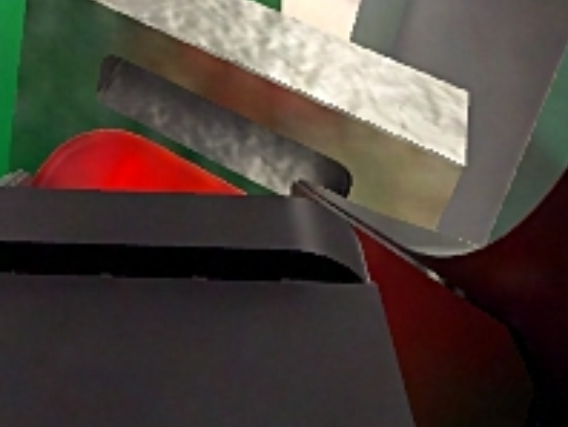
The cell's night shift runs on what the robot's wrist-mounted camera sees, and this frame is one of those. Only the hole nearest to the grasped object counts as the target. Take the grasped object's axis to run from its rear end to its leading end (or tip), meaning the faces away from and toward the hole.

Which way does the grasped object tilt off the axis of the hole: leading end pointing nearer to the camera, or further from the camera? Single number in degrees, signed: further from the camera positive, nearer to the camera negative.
-12

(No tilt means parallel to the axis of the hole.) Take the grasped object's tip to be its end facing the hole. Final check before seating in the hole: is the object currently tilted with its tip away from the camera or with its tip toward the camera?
It is tilted with its tip 12° toward the camera.

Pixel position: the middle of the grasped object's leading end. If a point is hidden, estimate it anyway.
(196, 177)

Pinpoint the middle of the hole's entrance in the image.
(216, 132)

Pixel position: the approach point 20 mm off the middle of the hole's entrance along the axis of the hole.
(181, 209)

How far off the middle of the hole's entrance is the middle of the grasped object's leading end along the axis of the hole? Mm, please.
12 mm

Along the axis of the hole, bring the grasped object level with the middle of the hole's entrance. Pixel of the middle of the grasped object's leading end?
(217, 132)

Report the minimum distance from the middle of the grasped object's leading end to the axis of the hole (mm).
0 mm
